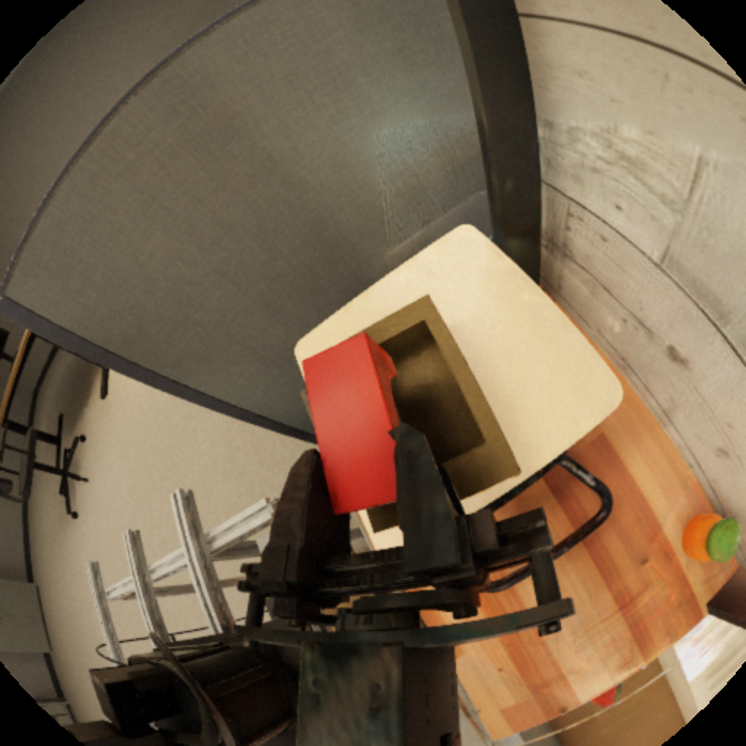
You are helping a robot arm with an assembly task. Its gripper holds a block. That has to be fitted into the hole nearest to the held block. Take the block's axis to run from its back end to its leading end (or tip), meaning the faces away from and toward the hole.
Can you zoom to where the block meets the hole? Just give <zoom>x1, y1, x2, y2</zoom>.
<zoom>210, 240, 620, 650</zoom>
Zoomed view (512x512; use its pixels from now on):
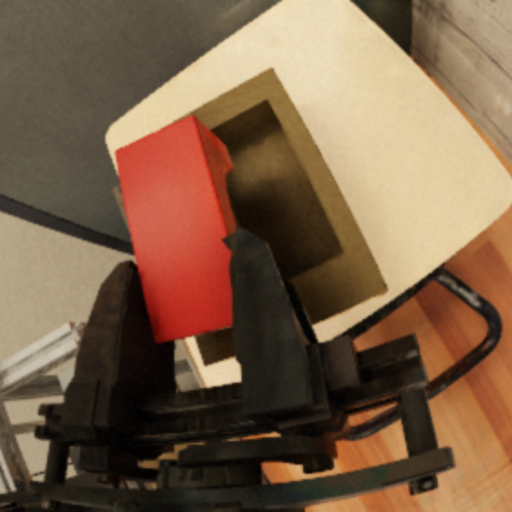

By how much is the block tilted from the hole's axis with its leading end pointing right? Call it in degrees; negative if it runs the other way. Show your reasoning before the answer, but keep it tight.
Leading end at (213, 239)
30 mm back along its center line: (174, 226)
If it were straight, that would be at (172, 218)
The difference has a component of 1.6 px right
At about 3.24 px/mm, that's 1.6 / 3.24 = 0.5 mm
Its back end leans asin(0.5 / 30) = 1° that way, so its leading end points left
Answer: -1

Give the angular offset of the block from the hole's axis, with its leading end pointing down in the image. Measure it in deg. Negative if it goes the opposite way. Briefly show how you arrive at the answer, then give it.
Leading end at (213, 239)
30 mm back along its center line: (174, 226)
If it were straight, that would be at (172, 218)
The difference has a component of 8.1 px down in the image
At about 3.52 px/mm, that's 8.1 / 3.52 = 2.3 mm
Its back end leans asin(2.3 / 30) = 4° that way, so its leading end points up in the image
Answer: -4

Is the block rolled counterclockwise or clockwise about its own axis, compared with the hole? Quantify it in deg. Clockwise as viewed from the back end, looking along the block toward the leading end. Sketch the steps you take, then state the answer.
Across its leading end, its midline runs from (191, 160) to (236, 325)
Matched to the hole, that would run from (184, 164) to (245, 322)
So it's rolled about 6° clockwise
Answer: 6 degrees clockwise

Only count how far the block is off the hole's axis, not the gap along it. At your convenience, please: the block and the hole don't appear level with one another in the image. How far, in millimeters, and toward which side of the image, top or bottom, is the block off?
Toward the bottom, 16.7 mm

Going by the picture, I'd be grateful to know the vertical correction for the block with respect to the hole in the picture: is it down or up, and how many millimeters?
Up, 16.7 mm
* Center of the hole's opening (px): (262, 189)
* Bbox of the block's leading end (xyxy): [158, 145, 278, 335]
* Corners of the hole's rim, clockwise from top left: (194, 138), (267, 98), (344, 252), (253, 294)
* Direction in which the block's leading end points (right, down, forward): [0.38, 0.28, 0.88]
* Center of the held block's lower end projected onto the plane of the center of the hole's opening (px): (217, 241)
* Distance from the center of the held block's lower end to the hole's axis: 23.8 mm
